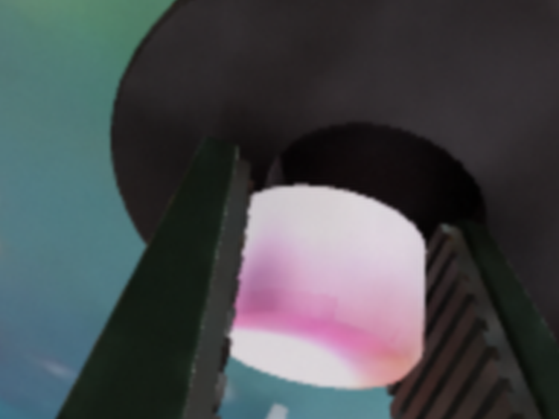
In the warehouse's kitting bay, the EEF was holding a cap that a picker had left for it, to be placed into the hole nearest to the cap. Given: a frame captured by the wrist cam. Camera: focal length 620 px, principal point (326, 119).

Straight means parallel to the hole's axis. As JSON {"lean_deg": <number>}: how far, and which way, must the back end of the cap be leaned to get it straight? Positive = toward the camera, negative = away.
{"lean_deg": 15}

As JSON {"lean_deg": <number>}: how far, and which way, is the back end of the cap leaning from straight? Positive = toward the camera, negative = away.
{"lean_deg": -15}

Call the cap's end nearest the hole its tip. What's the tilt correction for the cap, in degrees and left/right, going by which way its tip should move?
4° right

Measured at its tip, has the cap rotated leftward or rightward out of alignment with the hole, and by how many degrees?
Leftward, 4°

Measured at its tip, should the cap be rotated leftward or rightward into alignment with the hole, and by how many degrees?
Rightward, 4°

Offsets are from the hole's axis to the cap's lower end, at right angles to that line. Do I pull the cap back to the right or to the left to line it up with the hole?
right

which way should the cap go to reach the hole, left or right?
right

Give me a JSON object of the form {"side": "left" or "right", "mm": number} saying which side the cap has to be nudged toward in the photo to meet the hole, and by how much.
{"side": "right", "mm": 5.6}
